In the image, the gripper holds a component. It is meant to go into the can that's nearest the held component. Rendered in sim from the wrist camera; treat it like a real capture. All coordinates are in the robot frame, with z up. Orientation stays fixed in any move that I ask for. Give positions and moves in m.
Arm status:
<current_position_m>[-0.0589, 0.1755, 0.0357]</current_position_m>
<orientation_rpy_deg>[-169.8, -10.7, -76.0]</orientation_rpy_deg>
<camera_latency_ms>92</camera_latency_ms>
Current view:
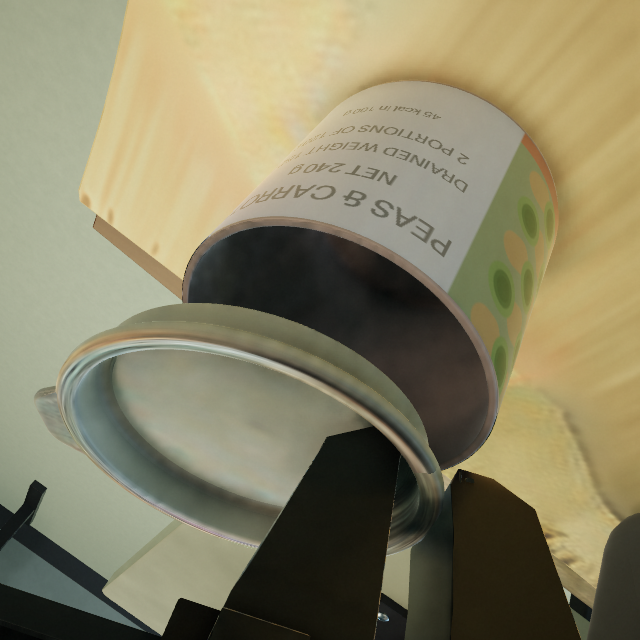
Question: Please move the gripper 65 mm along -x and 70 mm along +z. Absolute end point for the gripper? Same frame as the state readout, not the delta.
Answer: [-0.1239, 0.1755, 0.1057]
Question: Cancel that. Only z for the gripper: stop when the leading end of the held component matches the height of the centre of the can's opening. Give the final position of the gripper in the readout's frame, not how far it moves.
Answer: [-0.0589, 0.1755, 0.0201]
